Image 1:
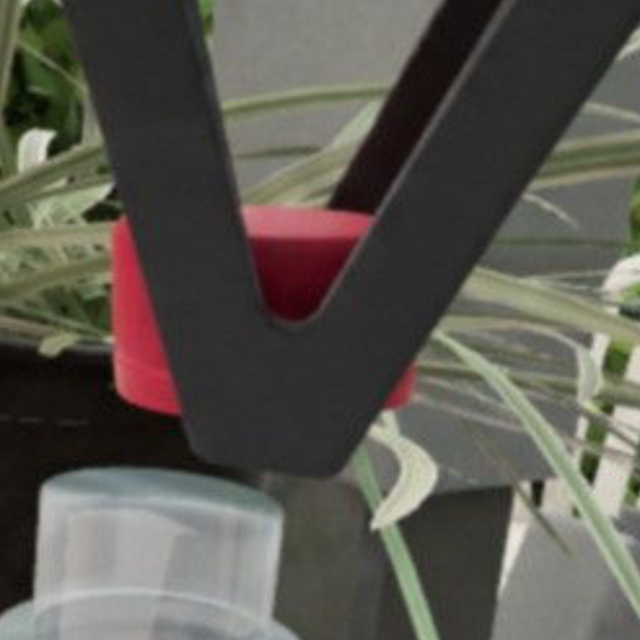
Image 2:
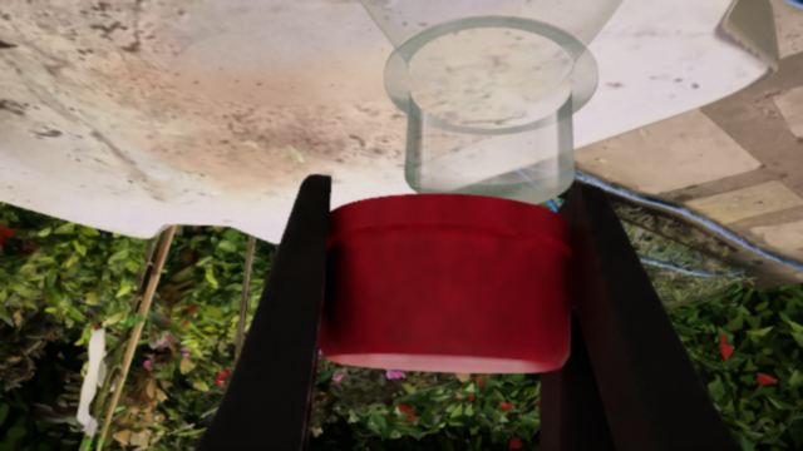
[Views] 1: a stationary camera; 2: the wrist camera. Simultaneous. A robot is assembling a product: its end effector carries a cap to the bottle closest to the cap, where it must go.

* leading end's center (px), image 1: (267, 388)
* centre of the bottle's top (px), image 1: (165, 499)
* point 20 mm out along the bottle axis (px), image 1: (182, 310)
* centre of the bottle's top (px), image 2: (488, 178)
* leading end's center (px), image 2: (446, 227)
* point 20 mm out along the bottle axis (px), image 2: (486, 309)
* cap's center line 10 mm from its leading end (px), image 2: (444, 303)
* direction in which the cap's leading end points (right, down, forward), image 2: [0.04, -0.97, 0.24]
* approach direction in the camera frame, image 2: [0.05, -0.93, 0.35]
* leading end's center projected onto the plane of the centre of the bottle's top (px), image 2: (449, 146)
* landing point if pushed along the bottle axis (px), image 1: (256, 492)
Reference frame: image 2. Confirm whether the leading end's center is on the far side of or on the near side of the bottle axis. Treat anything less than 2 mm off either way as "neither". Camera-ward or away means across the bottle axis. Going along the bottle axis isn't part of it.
near side
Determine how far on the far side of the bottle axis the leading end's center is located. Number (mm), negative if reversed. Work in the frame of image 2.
-10.4
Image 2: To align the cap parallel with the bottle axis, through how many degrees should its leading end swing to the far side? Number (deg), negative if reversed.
+7
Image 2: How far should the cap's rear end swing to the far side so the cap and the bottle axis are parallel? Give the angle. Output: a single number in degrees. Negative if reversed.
-7
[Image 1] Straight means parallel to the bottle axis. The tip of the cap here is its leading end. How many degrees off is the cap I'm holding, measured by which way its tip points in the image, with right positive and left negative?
7°
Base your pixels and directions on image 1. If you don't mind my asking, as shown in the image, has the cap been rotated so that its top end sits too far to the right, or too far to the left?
Its top end sits 7° too far to the left.
